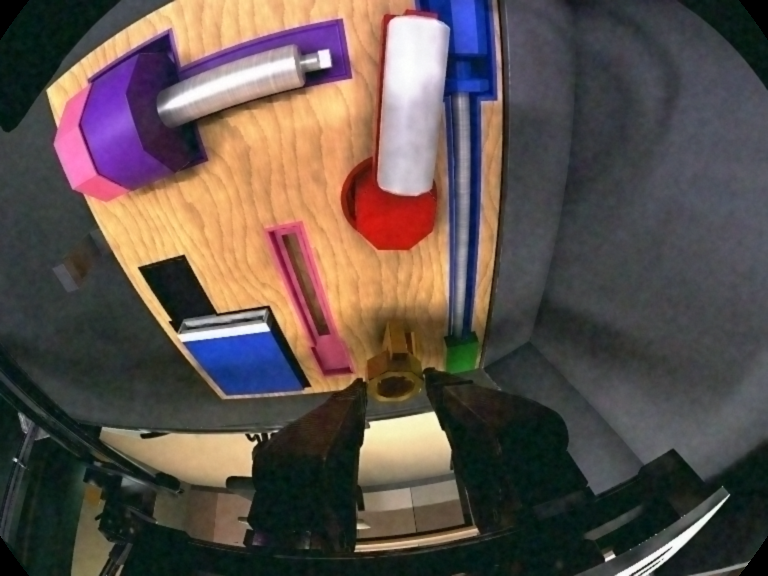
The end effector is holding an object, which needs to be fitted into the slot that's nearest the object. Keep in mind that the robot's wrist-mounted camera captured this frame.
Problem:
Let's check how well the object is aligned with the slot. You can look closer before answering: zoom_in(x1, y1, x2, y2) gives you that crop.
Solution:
zoom_in(310, 250, 460, 400)
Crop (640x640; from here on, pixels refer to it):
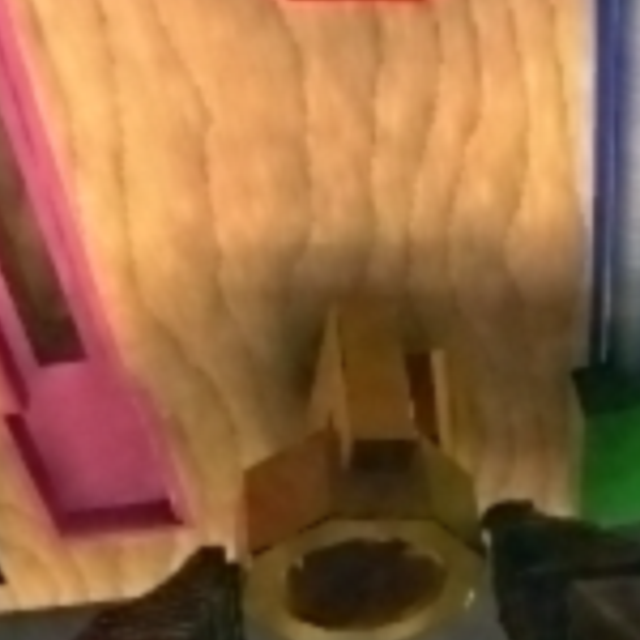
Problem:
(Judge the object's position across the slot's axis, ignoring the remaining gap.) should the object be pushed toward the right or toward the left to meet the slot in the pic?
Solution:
toward the right
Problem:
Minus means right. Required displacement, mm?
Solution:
-9.0 mm
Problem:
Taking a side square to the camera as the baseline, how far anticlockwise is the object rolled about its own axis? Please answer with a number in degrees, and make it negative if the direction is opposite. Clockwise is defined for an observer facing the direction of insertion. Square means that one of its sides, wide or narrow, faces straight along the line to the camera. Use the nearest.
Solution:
-13
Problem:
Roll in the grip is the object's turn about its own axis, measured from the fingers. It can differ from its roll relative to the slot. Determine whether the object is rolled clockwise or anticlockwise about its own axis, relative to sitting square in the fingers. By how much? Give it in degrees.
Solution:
12° clockwise
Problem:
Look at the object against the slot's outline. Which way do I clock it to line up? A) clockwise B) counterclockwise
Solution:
B
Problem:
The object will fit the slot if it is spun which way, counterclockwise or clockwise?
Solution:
counterclockwise
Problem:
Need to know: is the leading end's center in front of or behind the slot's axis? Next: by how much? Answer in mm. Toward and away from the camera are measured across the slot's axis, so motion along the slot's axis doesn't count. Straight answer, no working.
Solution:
15.4 mm in front
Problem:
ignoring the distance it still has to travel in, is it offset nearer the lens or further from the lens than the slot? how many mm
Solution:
nearer the lens, 15.4 mm
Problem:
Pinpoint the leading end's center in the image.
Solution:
[339, 396]
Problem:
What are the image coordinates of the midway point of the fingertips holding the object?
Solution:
[359, 554]
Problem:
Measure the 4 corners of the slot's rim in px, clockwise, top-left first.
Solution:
[370, 363], [448, 351], [461, 527], [395, 538]
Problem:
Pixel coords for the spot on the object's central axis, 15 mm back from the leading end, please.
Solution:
[350, 493]
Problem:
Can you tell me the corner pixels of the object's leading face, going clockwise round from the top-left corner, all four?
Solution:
[333, 290], [393, 293], [343, 485], [291, 484]
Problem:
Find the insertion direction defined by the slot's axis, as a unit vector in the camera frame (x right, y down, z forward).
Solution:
[-0.09, -0.64, 0.76]
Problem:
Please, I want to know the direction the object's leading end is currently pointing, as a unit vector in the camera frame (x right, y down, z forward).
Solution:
[-0.08, -0.63, 0.78]
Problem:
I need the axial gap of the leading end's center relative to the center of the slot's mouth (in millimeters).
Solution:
1.0
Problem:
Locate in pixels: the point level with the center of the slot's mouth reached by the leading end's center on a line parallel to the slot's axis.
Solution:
[338, 390]
